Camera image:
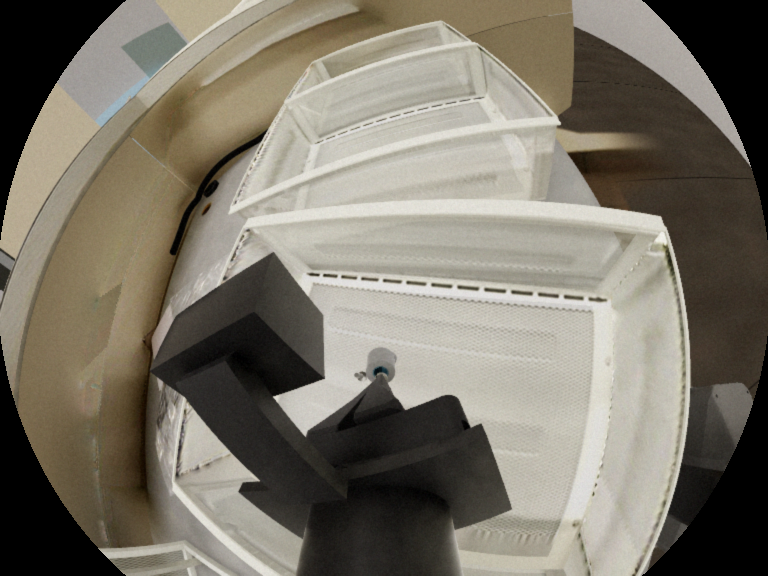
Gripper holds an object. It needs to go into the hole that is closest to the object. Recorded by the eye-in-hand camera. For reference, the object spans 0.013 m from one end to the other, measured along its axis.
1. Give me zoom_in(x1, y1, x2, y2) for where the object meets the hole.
zoom_in(330, 330, 430, 430)
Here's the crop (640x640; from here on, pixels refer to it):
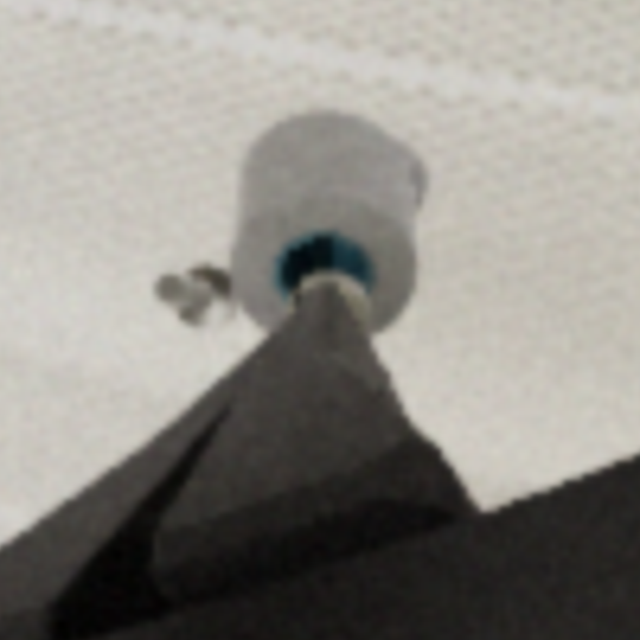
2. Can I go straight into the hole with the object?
No. Shift the object 1 mm left and 3 mm away from the camera. Then push it straight in.
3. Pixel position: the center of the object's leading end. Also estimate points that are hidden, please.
(329, 304)
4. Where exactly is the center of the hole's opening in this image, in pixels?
(323, 274)
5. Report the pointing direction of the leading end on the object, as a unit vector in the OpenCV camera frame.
[0.00, -0.25, 0.97]
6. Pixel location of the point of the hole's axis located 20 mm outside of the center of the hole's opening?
(321, 373)
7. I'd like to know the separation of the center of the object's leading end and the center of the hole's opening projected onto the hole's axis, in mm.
10
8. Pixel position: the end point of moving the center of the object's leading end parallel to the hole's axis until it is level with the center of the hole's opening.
(330, 256)
